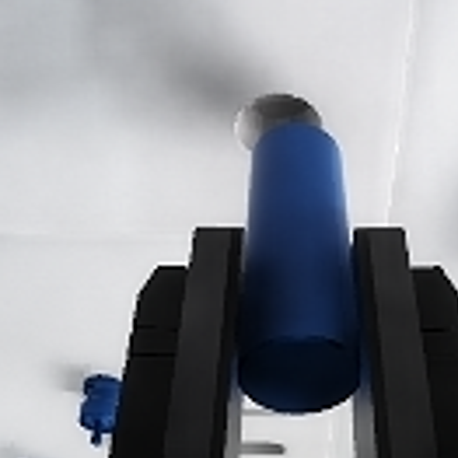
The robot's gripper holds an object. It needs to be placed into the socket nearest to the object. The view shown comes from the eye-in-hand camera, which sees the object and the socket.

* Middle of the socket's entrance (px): (278, 128)
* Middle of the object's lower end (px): (296, 160)
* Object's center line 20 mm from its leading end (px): (297, 233)
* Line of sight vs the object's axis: 34 degrees
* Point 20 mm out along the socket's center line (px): (278, 202)
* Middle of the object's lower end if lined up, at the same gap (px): (278, 180)
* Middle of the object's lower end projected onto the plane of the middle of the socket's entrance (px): (295, 109)

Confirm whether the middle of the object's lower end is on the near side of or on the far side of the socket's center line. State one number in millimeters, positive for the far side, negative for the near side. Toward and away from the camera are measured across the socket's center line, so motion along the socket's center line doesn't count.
-4.8

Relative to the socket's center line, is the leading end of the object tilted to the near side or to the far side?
Far side

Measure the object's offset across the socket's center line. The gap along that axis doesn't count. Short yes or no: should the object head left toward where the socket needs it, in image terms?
Yes

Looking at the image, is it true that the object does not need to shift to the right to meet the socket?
Yes
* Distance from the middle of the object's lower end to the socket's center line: 5.8 mm
